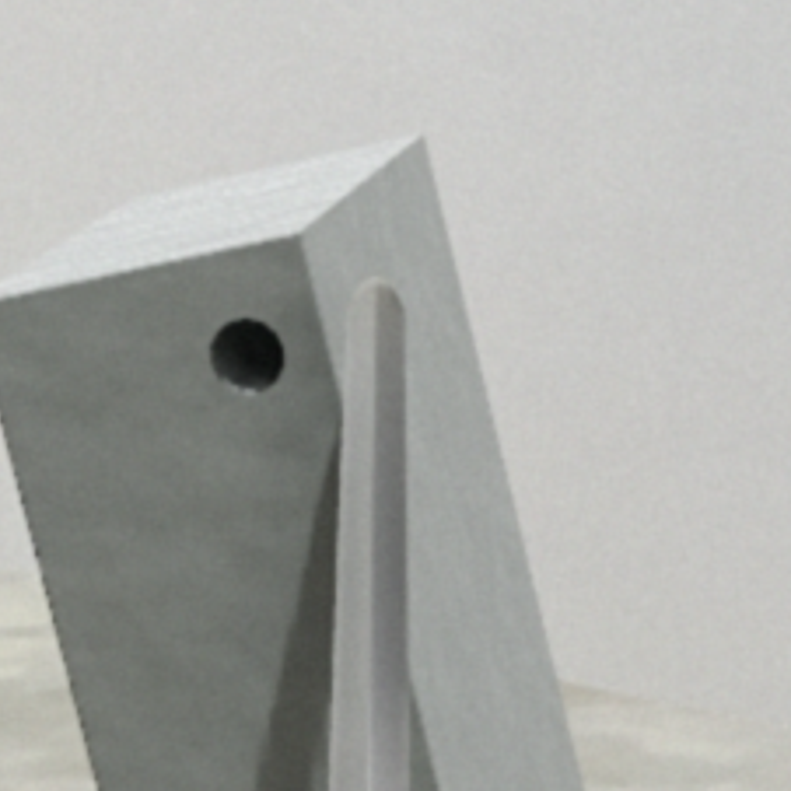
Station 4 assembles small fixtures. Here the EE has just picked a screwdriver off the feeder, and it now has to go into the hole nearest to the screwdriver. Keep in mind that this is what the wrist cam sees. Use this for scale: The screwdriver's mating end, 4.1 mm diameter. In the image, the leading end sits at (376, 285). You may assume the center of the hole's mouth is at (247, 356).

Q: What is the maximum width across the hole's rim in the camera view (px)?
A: 77

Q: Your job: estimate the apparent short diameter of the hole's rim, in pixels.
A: 72

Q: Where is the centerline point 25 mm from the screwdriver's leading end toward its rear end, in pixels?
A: (374, 407)

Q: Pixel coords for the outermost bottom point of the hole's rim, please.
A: (247, 394)

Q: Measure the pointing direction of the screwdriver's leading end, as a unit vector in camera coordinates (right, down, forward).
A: [-0.04, -0.33, 0.94]

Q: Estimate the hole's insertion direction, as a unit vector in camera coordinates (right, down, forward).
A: [0.15, -0.20, 0.97]

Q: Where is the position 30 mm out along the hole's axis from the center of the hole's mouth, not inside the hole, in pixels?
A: (143, 447)

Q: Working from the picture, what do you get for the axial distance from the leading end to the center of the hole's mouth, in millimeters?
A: 1.6

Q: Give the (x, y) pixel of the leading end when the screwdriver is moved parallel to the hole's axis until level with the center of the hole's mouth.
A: (381, 281)

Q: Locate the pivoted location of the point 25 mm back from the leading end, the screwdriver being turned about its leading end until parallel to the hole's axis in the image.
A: (301, 355)

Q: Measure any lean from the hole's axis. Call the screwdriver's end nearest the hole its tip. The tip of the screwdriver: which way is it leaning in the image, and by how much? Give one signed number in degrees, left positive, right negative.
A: 11°

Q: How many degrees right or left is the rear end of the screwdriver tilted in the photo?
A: 11° right.

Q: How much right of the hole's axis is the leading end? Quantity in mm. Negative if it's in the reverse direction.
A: 9.7

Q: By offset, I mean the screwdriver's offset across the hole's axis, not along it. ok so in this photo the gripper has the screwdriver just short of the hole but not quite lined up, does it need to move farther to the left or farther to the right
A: farther to the left

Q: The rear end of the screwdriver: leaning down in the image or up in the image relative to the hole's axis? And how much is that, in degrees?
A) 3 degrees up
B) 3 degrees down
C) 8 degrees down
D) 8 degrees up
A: C

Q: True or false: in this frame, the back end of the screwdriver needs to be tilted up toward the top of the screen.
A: True

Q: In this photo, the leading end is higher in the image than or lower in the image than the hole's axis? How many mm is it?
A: 5.6 mm higher

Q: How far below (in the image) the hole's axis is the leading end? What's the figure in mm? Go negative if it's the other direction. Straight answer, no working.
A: -5.6

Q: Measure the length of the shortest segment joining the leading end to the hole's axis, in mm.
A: 11.2
